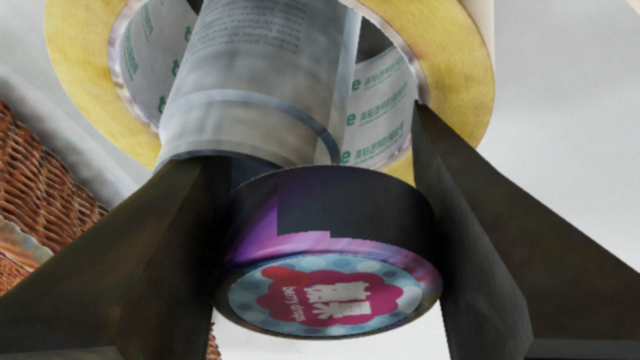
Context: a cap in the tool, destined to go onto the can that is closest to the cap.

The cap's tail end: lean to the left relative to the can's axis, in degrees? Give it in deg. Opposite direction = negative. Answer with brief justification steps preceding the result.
Leading end at (323, 228)
10 mm back along its center line: (324, 269)
If it were straight, that would be at (317, 269)
The difference has a component of 7.1 px to the right
At about 4.66 px/mm, that's 7.1 / 4.66 = 1.5 mm
Its tail end leans asin(1.5 / 10) = 9° that way, so its leading end points to the left
Answer: -9

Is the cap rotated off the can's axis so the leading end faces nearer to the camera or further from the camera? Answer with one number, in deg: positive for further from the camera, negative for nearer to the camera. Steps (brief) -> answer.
Leading end at (323, 228)
10 mm back along its center line: (324, 269)
If it were straight, that would be at (317, 269)
The difference has a component of 1.1 px nearer to the camera
At about 2.02 px/mm, that's 1.1 / 2.02 = 0.5 mm
Its tail end leans asin(0.5 / 10) = 3° that way, so its leading end points further from the camera
Answer: +3

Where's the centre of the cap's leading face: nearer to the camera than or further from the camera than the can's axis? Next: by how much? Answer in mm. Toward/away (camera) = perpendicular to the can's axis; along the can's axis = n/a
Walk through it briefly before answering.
Leading end at (323, 228), can at (237, 201)
Gap along the axis ≈ 4.6 mm
Pushed straight on, it lands at (326, 211)
Its miss has a component of 7.7 px nearer to the camera
Scale that way ≈ 2.19 px/mm
Offset = 7.7 / 2.19 = 3.5 mm
Answer: nearer, 3.5 mm

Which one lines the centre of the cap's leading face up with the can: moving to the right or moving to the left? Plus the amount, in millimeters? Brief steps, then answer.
Leading end at (323, 228), can at (237, 201)
Gap along the axis ≈ 4.6 mm
Pushed straight on, it lands at (326, 211)
Its miss has a component of 89.0 px to the right
Scale that way ≈ 4.38 px/mm
Offset = 89.0 / 4.38 = 20.3 mm
Answer: left, 20.3 mm

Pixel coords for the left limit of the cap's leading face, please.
(211, 221)

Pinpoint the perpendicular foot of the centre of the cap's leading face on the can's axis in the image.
(233, 218)
